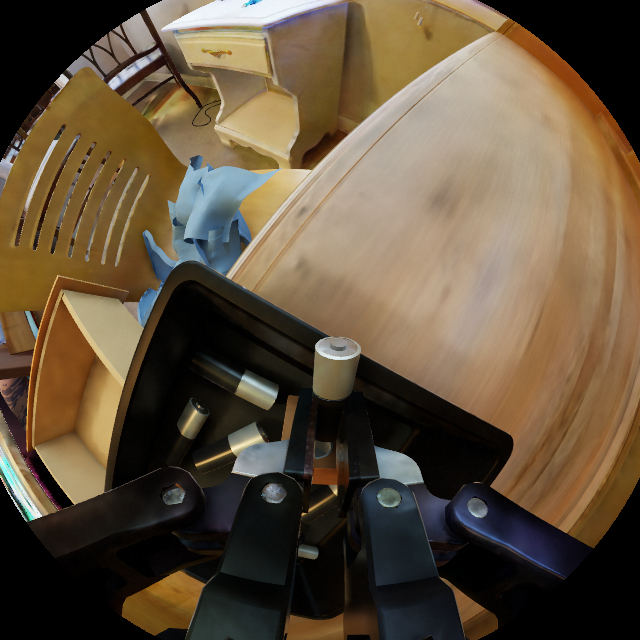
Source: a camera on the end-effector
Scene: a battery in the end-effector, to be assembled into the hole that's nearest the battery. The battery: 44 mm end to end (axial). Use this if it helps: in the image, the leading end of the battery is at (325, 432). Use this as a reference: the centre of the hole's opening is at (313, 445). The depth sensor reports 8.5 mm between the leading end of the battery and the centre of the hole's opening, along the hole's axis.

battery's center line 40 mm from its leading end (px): (337, 354)
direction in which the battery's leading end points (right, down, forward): [-0.06, 0.84, 0.55]
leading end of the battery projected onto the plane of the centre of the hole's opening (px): (323, 443)
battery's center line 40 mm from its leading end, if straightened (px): (339, 353)
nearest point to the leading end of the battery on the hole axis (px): (314, 435)
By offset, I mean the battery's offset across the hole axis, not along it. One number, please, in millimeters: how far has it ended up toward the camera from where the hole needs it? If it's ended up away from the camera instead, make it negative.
-1.8 mm
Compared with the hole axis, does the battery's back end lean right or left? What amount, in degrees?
left, 1°
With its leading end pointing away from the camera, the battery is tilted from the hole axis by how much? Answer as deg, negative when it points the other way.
+1
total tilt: 1°
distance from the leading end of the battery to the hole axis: 4.5 mm
